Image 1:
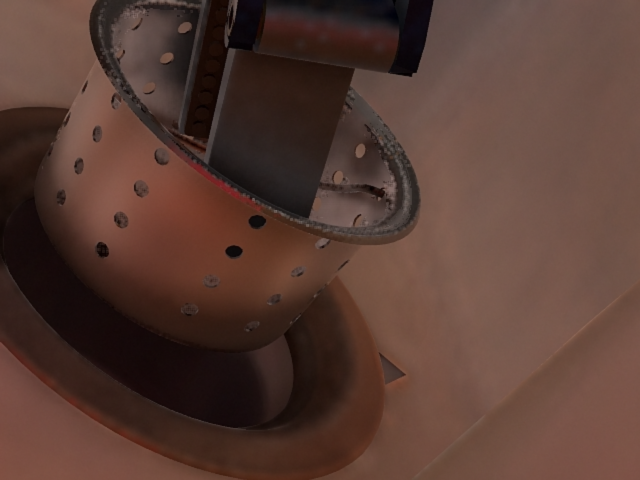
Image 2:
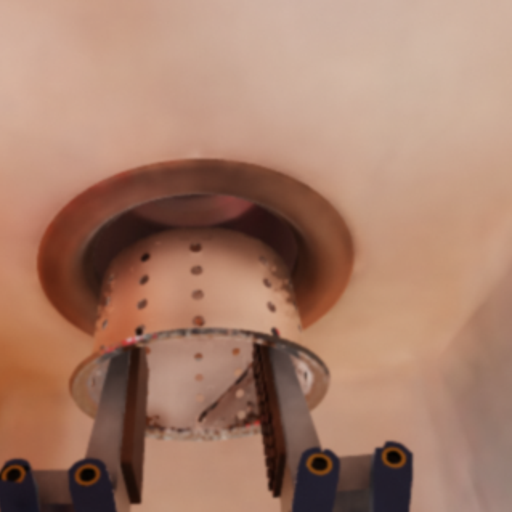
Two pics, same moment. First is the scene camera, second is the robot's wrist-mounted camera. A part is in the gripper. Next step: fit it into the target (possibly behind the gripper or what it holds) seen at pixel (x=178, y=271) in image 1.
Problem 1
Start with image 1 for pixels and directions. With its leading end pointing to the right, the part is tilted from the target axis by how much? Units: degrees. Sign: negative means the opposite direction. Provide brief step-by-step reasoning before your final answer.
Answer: Leading end at [163, 249]
20 mm back along its center line: [210, 183]
If it were straight, that would be at [209, 183]
The difference has a component of 0.2 px to the right
At about 4.74 px/mm, that's 0.2 / 4.74 = 0.0 mm
Its back end leans asin(0.0 / 20) = 0° that way
Answer: 0
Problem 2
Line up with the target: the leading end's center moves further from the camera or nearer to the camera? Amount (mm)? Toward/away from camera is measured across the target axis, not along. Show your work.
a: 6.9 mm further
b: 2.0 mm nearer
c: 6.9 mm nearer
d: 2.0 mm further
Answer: Image 1: leading end at [163, 249], target at [178, 271]
Image 2: leading end at [196, 285], target at [196, 286]
Let g be the gap along the axis, d the offset away from image 1's camera, and s the offset to the right in image 1
s ≈ -5.4 mm
In image 1 it looks 2.2 mm out along the axis: 0.85 g + 0.52 d + 0.01 s = 2.2
In image 2 it looks 0.0 mm across the axis (right is positive): 0.94 d - 0.35 s = 0.0
Solving: g = 3.9 mm, d = -2.0 mm
Answer: d
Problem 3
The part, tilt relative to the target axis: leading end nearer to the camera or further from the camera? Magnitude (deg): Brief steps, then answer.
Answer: If it were straight, the part would be seen about 59° from end-on
It's seen about 59° from end-on
Its back end leans 59 - 59 = 0°
Answer: 0 degrees
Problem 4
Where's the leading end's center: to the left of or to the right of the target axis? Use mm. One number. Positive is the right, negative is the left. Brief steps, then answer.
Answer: Leading end at [163, 249], target at [178, 271]
Gap along the axis ≈ 3.8 mm
Pushed straight in, it lands at [154, 261]
Its miss has a component of 24.7 px to the left
Scale that way ≈ 4.55 px/mm
Offset = 24.7 / 4.55 = 5.4 mm
Answer: -5.4
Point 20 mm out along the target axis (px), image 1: [224, 207]
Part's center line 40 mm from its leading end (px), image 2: [200, 392]
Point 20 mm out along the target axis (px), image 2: [198, 334]
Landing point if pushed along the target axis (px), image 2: [196, 276]
